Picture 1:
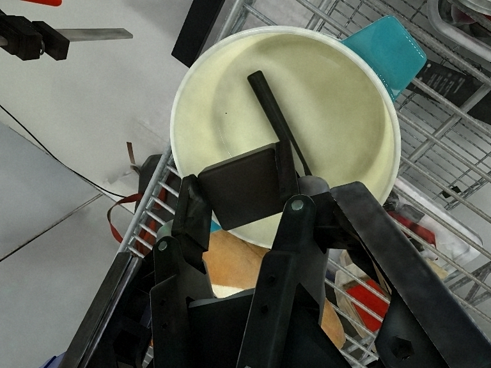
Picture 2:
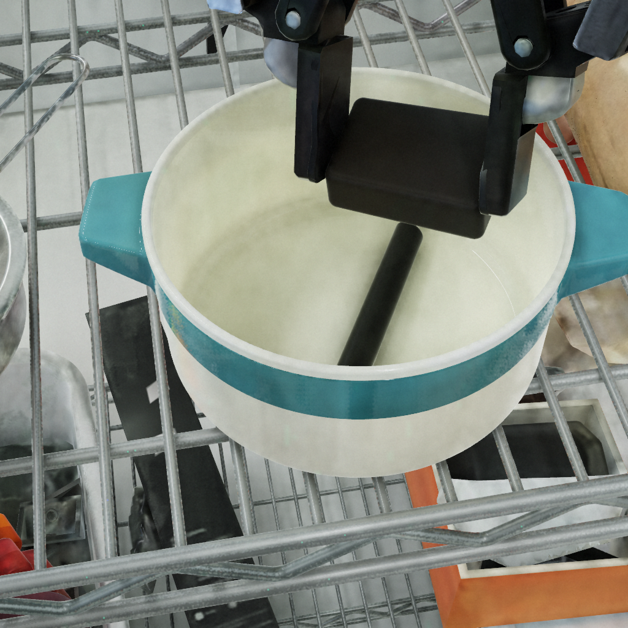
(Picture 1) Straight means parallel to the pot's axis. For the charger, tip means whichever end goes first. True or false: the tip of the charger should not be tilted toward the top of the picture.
False

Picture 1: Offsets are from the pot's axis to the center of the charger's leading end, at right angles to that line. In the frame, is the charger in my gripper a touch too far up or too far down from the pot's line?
down

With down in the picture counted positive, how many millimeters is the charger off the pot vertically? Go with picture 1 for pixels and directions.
15 mm

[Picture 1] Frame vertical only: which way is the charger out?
Toward the bottom

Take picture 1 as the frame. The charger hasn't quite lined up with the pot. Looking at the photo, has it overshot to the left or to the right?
It has overshot to the left.

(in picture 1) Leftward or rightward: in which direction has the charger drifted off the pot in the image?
Leftward

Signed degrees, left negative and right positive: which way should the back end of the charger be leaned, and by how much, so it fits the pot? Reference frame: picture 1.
-2.6°

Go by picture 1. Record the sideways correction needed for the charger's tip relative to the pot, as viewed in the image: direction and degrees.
Right, 2.6°

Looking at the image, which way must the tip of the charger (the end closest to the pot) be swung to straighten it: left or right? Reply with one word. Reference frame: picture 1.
right
